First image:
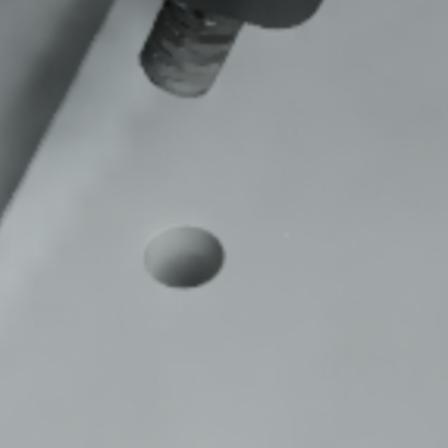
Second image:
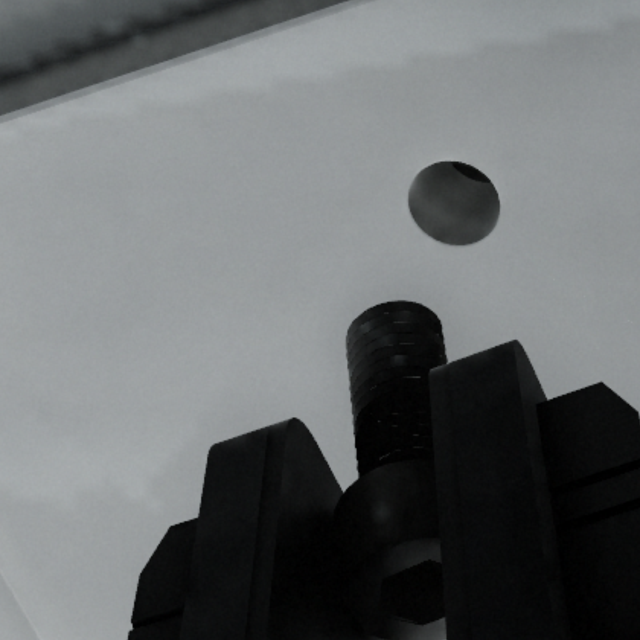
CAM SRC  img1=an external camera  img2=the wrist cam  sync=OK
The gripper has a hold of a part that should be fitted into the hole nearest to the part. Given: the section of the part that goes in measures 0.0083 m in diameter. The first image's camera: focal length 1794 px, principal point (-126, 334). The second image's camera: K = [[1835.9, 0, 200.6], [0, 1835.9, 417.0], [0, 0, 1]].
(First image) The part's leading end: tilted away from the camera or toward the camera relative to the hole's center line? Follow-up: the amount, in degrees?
Toward, 7°

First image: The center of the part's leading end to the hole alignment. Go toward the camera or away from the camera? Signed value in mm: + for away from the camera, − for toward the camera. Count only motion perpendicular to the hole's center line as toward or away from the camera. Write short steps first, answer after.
The first image: leading end at (174, 72), hole at (183, 255)
The second image: leading end at (393, 333), hole at (453, 204)
Let g be the gap along the axis, d the offset away from the first image's camera, and s the offset to the right in the first image
s ≈ -0.5 mm
In the first image it looks 19.0 mm out along the axis: 0.62 g + 0.79 d = 19.0
In the second image it looks 12.0 mm out along the axis: 0.51 g - 0.79 d + 0.34 s = 12.0
Solving: g = 27.6 mm, d = 2.4 mm
Answer: -2.4

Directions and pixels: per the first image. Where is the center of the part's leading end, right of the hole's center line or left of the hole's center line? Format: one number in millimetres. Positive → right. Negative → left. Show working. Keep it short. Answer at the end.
Leading end at (174, 72), hole at (183, 255)
Gap along the axis ≈ 27.5 mm
Pushed straight in, it lands at (179, 238)
Its miss has a component of 4.1 px left
Scale that way ≈ 8.76 px/mm
Offset = 4.1 / 8.76 = 0.5 mm
Answer: -0.5

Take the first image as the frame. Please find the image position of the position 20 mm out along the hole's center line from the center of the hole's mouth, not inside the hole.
(180, 138)

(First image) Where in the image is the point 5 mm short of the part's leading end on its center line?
(192, 35)

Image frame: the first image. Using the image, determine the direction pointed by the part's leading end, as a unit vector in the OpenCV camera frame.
[-0.24, 0.64, 0.73]

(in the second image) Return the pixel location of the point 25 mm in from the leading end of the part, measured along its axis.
(421, 560)

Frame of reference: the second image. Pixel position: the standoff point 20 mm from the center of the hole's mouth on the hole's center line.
(399, 307)

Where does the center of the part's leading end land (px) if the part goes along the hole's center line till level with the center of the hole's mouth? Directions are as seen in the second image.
(469, 187)
